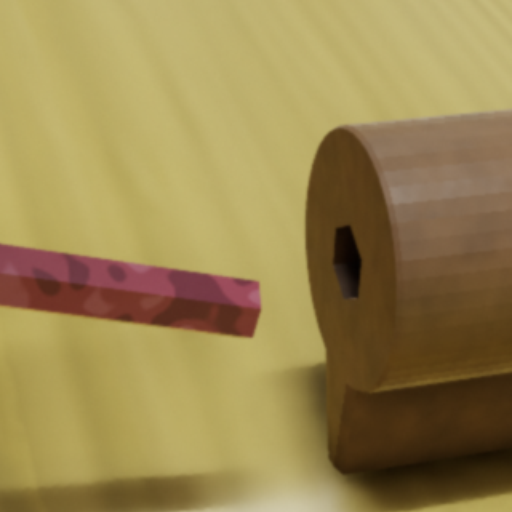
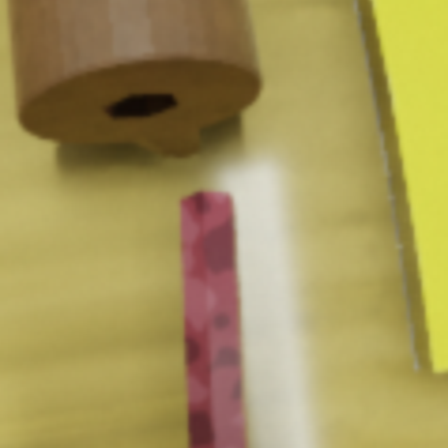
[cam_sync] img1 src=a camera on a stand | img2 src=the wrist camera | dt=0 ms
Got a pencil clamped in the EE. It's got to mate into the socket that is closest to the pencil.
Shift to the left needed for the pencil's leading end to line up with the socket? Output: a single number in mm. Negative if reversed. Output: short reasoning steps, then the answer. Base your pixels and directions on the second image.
Leading end at (208, 202), socket at (141, 106)
Gap along the axis ≈ 13.8 mm
Pushed straight in, it lands at (192, 98)
Its miss has a component of 52.2 px to the right
Scale that way ≈ 8.04 px/mm
Offset = 52.2 / 8.04 = 6.5 mm
So: +6.5

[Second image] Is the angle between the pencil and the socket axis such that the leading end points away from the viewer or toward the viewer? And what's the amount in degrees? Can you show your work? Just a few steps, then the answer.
If it were straight, the pencil would be seen about 79° from end-on
It's seen about 65° from end-on
Its tail end leans 79 - 65 = 14° toward the viewer, so its leading end points away from the viewer
So: Away, 14°

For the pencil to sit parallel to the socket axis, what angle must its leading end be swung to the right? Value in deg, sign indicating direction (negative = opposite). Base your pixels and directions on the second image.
-6
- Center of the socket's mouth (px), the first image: (346, 262)
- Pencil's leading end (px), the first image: (250, 310)
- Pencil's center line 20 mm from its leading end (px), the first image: (75, 286)
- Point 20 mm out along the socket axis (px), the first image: (182, 282)
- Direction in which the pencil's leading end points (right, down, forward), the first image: [0.94, 0.07, 0.32]
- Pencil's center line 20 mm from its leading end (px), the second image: (215, 360)
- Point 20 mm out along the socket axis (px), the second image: (162, 259)
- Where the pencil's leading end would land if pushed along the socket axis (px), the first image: (365, 295)

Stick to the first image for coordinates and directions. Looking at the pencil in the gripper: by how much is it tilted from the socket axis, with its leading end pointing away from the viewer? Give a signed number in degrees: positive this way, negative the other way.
+4

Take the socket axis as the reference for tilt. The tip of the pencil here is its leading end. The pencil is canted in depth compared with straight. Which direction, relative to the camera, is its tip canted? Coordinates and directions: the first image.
Away from the camera

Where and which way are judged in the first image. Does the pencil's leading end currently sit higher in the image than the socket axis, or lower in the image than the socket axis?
Lower

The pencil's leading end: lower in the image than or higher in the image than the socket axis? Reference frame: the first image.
Lower
